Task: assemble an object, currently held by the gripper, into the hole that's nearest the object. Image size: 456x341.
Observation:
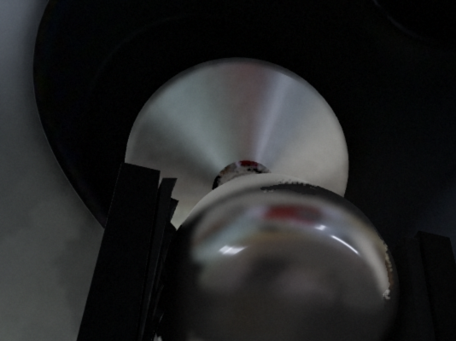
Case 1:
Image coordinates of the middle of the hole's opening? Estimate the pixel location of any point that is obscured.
(204, 139)
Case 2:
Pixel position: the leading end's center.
(237, 167)
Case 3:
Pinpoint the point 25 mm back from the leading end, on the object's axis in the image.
(247, 201)
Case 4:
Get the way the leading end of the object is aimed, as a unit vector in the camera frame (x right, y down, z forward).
[-0.18, -0.41, 0.89]
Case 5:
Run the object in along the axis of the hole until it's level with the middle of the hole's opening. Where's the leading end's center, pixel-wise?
(232, 156)
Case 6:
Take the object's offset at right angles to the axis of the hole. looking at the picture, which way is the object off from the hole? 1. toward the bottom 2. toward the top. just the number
1
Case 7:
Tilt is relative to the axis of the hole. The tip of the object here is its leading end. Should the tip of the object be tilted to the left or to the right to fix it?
The tip should be tilted to the left.
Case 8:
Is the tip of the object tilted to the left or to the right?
The tip is tilted to the right.
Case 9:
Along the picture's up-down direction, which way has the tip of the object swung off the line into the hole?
Upward
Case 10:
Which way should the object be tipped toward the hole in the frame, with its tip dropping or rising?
dropping
